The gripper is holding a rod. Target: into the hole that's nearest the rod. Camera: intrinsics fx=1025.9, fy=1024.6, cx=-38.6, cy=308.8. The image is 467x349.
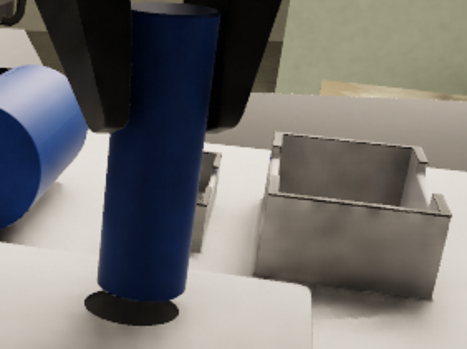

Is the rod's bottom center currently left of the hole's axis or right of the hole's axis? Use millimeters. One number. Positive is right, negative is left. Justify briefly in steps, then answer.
Bottom at (140, 286), hole at (131, 306)
Gap along the axis ≈ 2.7 mm
Pushed straight in, it lands at (139, 299)
Its miss has a component of 7.1 px right
Scale that way ≈ 5.57 px/mm
Offset = 7.1 / 5.57 = 1.3 mm
Answer: 1.3

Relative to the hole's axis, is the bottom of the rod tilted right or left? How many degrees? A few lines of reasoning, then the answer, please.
Bottom at (140, 286)
30 mm back along its center line: (158, 123)
If it were straight, that would be at (160, 123)
The difference has a component of 2.2 px left
At about 5.95 px/mm, that's 2.2 / 5.95 = 0.4 mm
Its rear end leans asin(0.4 / 30) = 1° that way, so its bottom points right
Answer: Right, 1°

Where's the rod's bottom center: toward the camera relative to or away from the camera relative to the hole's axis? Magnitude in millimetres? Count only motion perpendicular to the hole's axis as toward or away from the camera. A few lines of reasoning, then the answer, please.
Bottom at (140, 286), hole at (131, 306)
Gap along the axis ≈ 2.7 mm
Pushed straight in, it lands at (139, 299)
Its miss has a component of 7.0 px away from the camera
Scale that way ≈ 2.08 px/mm
Offset = 7.0 / 2.08 = 3.4 mm
Answer: Away, 3.4 mm

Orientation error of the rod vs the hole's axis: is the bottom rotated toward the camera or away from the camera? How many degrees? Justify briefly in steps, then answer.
Bottom at (140, 286)
30 mm back along its center line: (158, 123)
If it were straight, that would be at (160, 123)
The difference has a component of 0.3 px toward the camera
At about 1.28 px/mm, that's 0.3 / 1.28 = 0.2 mm
Its rear end leans asin(0.2 / 30) = 0° that way
Answer: 0°

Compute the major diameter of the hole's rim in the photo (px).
94 px

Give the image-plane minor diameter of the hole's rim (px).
35 px

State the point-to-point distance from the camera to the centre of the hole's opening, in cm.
18.8 cm

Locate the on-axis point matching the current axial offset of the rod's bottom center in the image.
(132, 292)
